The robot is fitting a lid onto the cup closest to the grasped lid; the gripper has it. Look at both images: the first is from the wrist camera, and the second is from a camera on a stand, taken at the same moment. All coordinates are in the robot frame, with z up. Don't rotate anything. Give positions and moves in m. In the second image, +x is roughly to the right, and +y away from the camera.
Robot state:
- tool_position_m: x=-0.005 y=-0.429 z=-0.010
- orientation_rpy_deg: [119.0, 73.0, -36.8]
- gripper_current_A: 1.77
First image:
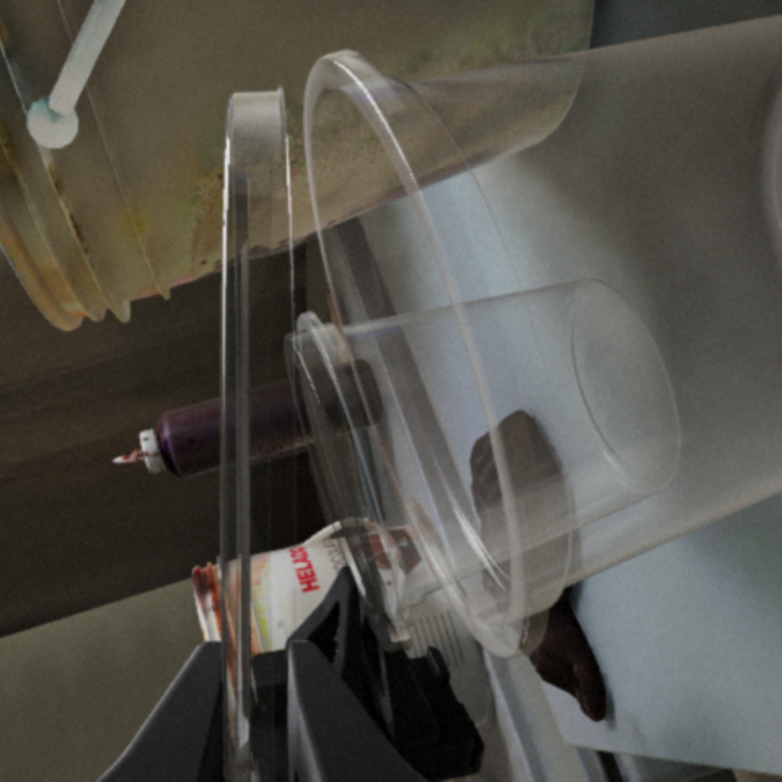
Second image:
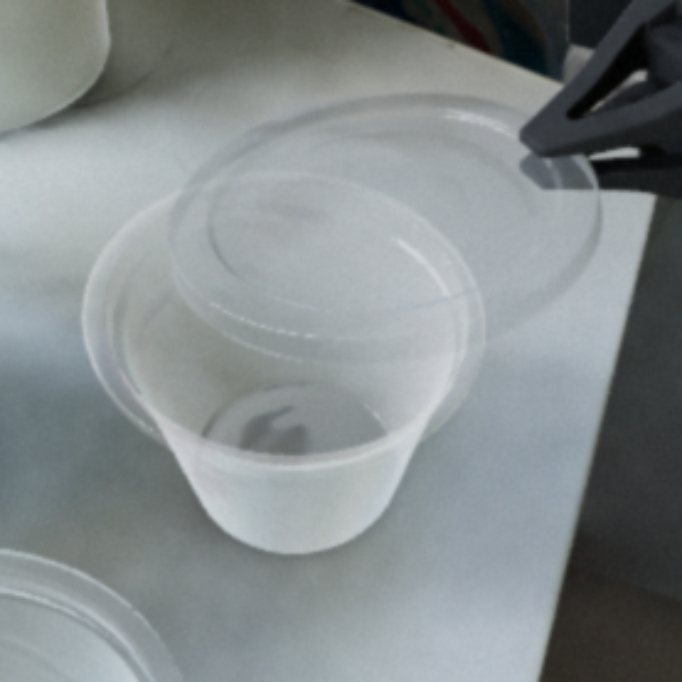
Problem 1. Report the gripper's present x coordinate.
-0.005 m

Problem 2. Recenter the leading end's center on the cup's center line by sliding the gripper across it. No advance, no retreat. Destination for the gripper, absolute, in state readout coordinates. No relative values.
x=-0.031 y=-0.441 z=-0.010

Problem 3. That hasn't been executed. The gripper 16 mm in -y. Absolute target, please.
x=-0.005 y=-0.445 z=-0.010
